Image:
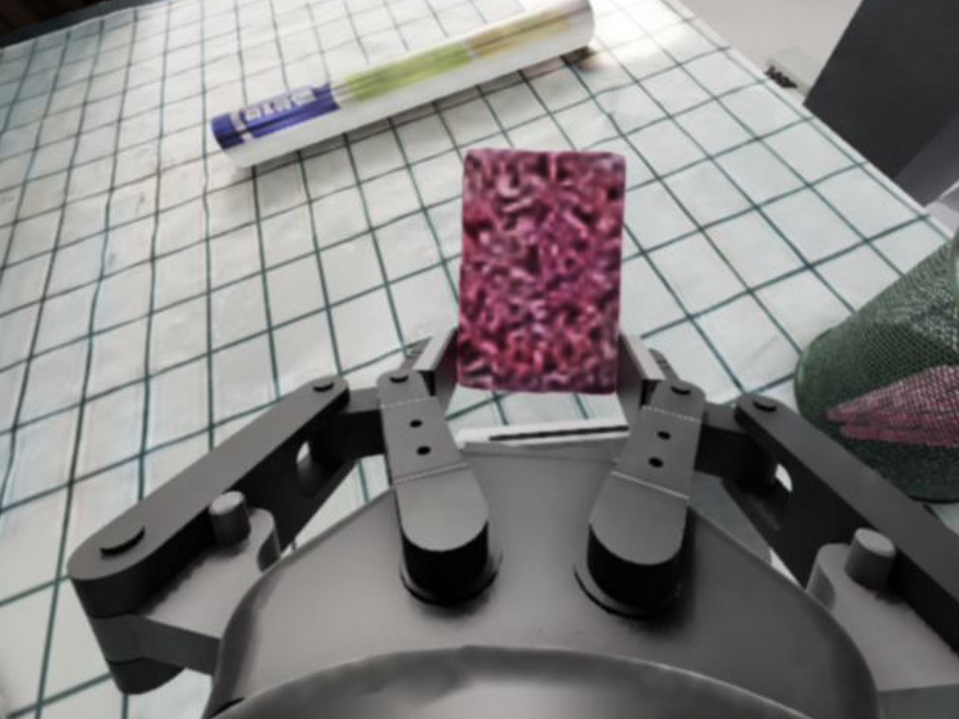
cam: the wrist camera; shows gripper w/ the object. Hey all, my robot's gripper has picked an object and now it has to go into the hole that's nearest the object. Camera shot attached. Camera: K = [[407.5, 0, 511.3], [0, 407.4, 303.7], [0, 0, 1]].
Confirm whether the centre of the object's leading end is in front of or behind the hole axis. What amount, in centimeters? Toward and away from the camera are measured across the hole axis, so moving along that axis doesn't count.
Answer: 0.19 cm in front
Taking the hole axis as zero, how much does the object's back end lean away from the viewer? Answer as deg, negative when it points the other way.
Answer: 1
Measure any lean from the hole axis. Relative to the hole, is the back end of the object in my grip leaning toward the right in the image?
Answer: Yes
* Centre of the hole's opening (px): (567, 432)
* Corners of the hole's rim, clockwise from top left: (488, 435), (648, 423), (652, 429), (486, 442)
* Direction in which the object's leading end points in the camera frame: [-0.03, 1.00, 0.00]
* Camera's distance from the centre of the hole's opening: 16.3 cm
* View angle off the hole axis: 71°
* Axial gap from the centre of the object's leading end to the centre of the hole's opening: 1.68 cm
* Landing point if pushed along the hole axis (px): (540, 436)
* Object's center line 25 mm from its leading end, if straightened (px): (529, 326)
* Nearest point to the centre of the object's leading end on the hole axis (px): (563, 389)
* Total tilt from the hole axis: 8°
